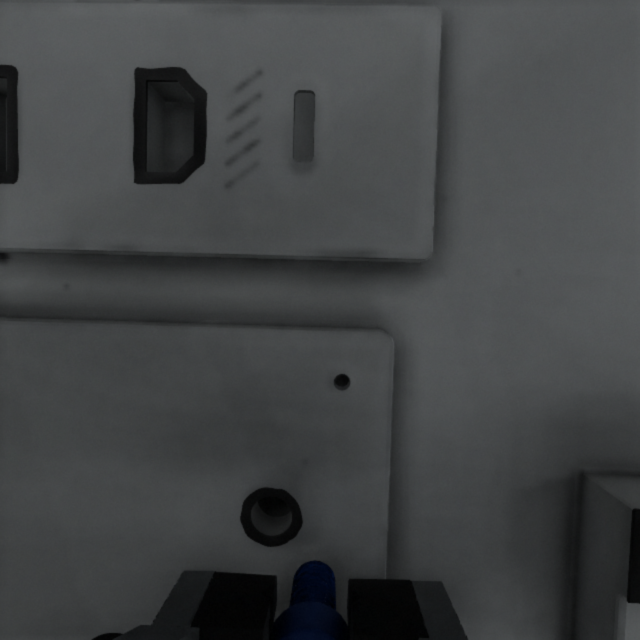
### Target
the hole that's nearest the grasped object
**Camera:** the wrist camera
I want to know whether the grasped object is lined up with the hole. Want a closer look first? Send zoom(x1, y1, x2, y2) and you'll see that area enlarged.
zoom(190, 410, 420, 640)
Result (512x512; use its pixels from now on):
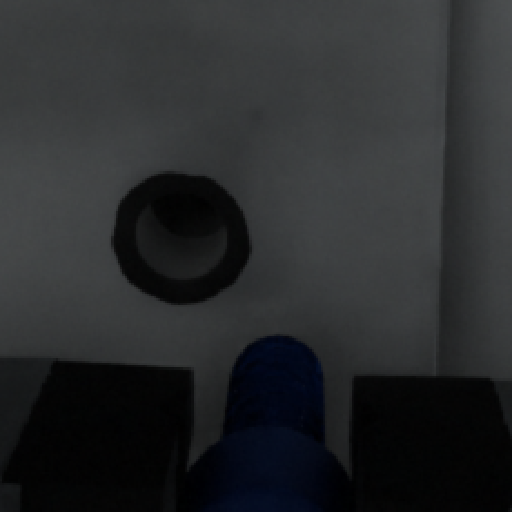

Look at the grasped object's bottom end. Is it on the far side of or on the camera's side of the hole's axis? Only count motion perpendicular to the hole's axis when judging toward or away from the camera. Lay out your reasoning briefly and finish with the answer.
Leading end at x=277, y=379, hole at x=180, y=238
Gap along the axis ≈ 7.6 mm
Pushed straight in, it lands at x=280, y=334
Its miss has a component of 75.8 px away from the camera
Scale that way ≈ 10.39 px/mm
Offset = 75.8 / 10.39 = 7.3 mm
=> far side

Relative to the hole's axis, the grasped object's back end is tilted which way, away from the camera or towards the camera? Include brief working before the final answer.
Leading end at x=277, y=379
10 mm back along its center line: x=272, y=439
If it were straight, that would be at x=271, y=450
The difference has a component of 10.7 px towards the camera
At about 12.35 px/mm, that's 10.7 / 12.35 = 0.9 mm
Its back end leans asin(0.9 / 10) = 5° that way, so its leading end points away from the camera
=> towards
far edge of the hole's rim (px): x=172, y=284
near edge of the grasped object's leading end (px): x=285, y=331
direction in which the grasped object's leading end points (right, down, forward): [0.02, 0.04, 1.00]
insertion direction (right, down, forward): [0.03, -0.05, 1.00]
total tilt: 5 degrees
